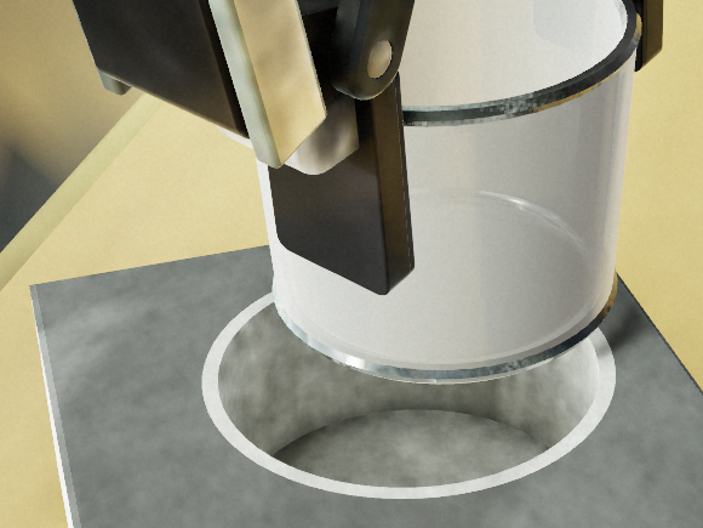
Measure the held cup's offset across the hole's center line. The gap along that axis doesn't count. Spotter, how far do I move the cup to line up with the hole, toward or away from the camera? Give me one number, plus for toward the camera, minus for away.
+20.4 mm
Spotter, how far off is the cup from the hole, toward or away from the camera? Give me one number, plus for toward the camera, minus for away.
-20.4 mm
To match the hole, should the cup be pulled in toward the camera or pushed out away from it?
Pulled in
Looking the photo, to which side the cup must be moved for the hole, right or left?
Left
